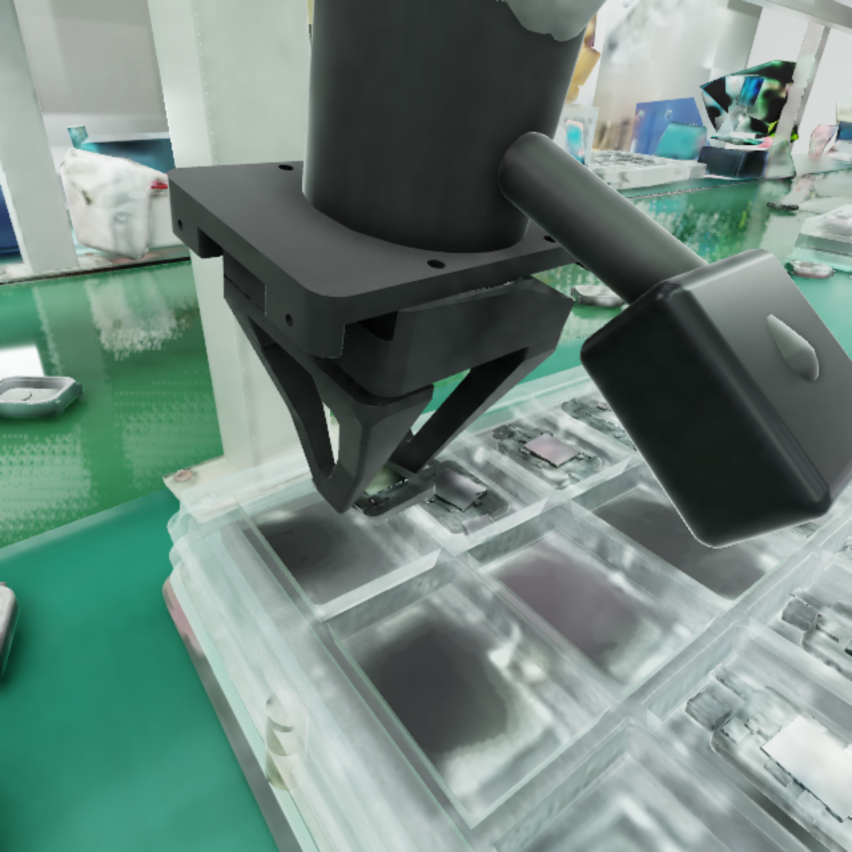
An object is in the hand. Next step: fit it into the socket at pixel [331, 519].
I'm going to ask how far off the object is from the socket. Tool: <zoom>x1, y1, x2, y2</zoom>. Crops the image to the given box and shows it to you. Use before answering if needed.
<zoom>130, 350, 630, 850</zoom>
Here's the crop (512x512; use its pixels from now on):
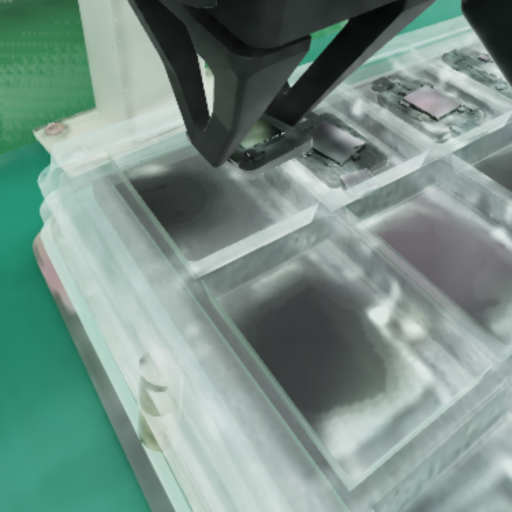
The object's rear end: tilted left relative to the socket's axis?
yes
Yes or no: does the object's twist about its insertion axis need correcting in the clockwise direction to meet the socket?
Yes
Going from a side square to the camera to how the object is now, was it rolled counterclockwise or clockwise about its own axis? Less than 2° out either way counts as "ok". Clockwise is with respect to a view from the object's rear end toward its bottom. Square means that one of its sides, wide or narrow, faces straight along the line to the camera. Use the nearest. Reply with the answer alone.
counterclockwise
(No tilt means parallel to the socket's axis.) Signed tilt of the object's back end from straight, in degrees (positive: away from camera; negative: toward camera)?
+5°
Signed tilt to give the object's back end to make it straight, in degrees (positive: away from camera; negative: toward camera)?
-5°
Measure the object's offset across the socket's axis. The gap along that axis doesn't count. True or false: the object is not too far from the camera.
False
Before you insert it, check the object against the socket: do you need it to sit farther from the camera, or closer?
Closer
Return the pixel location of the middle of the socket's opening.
[206, 173]
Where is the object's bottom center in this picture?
[248, 142]
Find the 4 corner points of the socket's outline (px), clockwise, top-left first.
[104, 147], [218, 109], [318, 202], [189, 263]
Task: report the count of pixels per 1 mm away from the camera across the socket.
1.9
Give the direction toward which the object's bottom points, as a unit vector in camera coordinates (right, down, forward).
[0.05, 0.91, 0.42]
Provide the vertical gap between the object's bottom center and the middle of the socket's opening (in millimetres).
4.0
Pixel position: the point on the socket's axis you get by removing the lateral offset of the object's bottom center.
[205, 164]
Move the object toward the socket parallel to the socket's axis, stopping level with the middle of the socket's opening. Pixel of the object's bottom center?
[248, 152]
